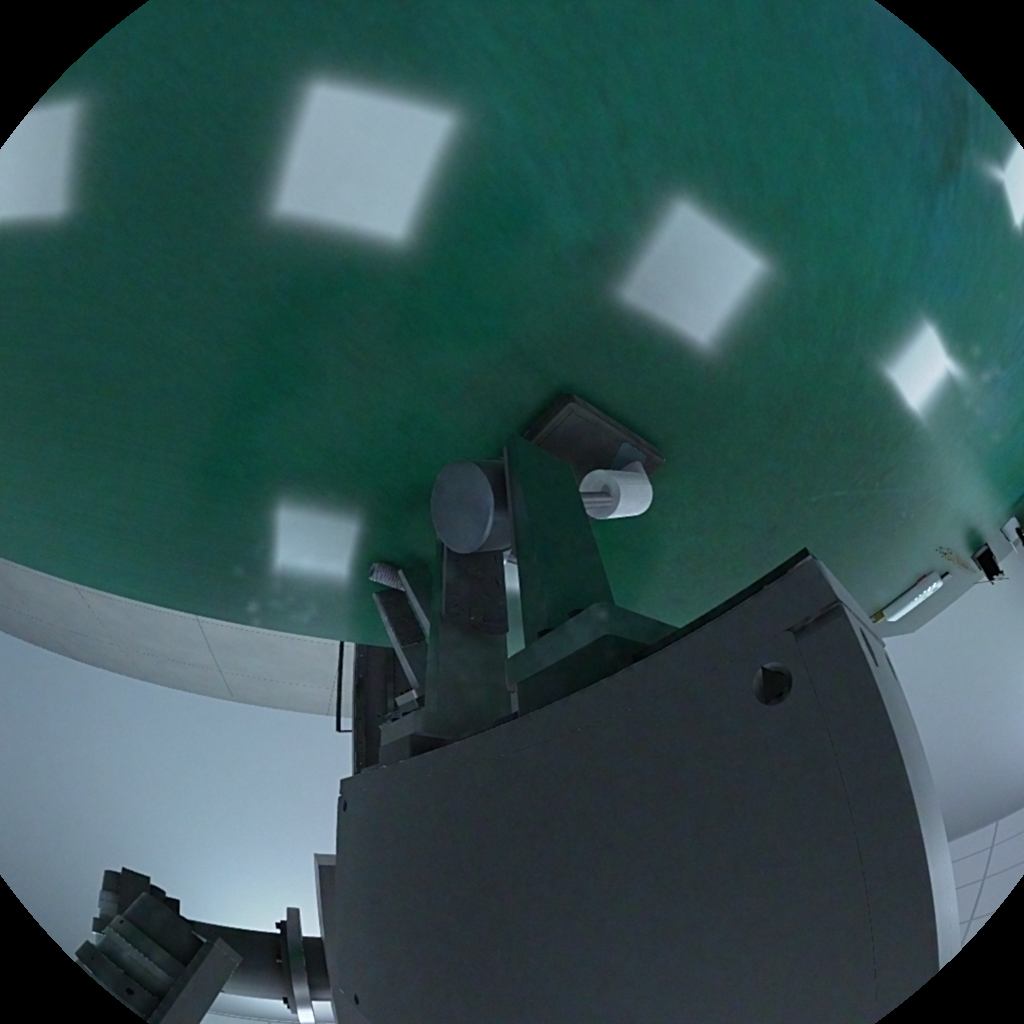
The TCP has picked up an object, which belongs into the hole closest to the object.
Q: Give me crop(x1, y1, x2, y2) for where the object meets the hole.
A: crop(540, 450, 640, 550)
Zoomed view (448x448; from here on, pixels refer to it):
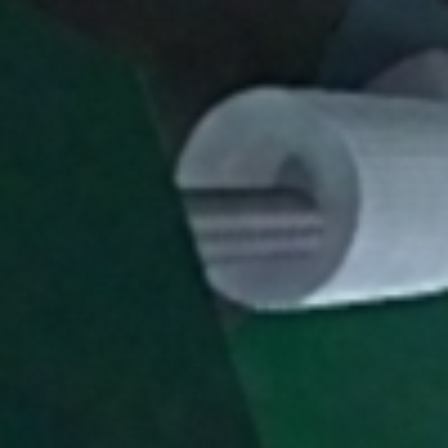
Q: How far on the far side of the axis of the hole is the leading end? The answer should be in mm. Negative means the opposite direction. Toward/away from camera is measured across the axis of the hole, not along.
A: -3.2
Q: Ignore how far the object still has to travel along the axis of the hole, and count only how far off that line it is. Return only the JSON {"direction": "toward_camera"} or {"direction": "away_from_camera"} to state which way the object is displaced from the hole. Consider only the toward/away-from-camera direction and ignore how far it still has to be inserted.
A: {"direction": "toward_camera"}
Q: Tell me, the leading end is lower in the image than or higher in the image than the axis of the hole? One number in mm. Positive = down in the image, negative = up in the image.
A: +2.8
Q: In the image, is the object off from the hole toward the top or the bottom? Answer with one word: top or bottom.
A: bottom
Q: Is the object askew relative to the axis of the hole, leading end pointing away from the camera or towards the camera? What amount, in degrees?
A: 1° away
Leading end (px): (290, 223)
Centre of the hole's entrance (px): (265, 198)
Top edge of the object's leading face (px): (289, 185)
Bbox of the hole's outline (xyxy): [213, 136, 319, 260]
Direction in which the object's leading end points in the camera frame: [0.66, -0.04, 0.75]
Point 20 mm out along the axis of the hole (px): (163, 200)
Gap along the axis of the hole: 0.4 mm
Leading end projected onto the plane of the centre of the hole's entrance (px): (291, 223)
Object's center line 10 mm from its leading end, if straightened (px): (242, 225)
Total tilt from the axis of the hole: 1°
